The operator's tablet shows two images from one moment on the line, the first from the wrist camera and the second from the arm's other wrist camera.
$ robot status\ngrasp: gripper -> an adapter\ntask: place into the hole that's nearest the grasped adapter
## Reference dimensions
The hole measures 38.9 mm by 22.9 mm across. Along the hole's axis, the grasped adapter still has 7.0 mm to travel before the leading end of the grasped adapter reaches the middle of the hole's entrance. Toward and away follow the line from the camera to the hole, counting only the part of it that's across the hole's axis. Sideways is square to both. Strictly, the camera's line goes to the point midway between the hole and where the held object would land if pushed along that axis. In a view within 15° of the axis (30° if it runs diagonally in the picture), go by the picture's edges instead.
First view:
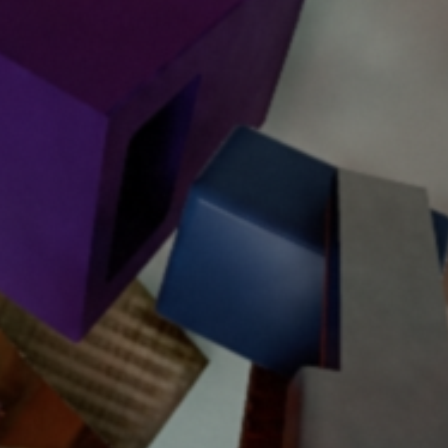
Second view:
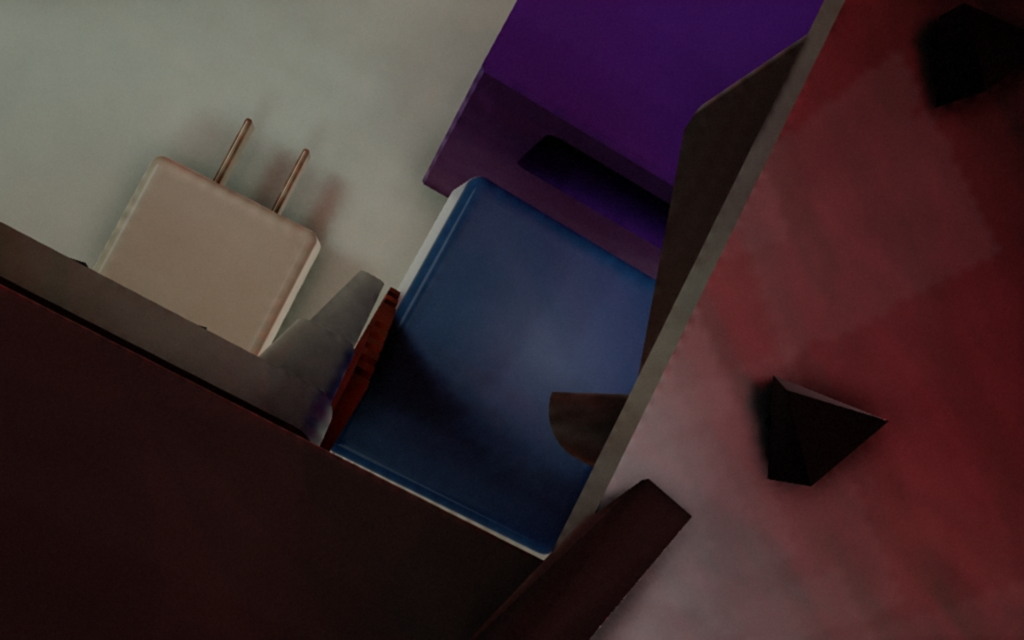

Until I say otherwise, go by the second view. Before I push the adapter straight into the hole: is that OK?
No. Swing the adapter's back end 3° to the near side, pivoting on its leading end. Roll it 2° counterclockwise, as seen from its back end. Shift the adapter 7.9 mm right and 1.8 mm to the near side. Then slide it straight in.
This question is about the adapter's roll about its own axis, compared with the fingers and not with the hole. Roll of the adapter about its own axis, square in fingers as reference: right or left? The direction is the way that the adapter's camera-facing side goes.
right
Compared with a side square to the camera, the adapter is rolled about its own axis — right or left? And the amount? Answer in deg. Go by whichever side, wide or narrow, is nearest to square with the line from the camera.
right, 13°
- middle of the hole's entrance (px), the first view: (151, 184)
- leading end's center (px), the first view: (187, 217)
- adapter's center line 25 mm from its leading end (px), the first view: (311, 277)
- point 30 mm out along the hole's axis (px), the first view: (303, 265)
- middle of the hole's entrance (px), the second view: (641, 215)
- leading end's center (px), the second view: (572, 233)
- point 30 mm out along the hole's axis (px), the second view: (550, 391)
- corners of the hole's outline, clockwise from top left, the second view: (514, 163), (549, 131), (785, 273), (713, 279)
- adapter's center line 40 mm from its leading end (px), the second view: (445, 463)
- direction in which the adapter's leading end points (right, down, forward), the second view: [0.48, -0.87, 0.03]
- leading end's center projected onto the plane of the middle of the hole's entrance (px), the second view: (593, 194)
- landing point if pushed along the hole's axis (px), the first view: (155, 200)
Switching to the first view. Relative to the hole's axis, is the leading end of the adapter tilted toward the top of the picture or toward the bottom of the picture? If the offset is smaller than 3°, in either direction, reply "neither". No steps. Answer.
neither
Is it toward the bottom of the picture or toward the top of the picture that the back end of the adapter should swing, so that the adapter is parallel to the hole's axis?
down
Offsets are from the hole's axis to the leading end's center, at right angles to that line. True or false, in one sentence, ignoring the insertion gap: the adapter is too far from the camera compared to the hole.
True, it is too far from the camera.
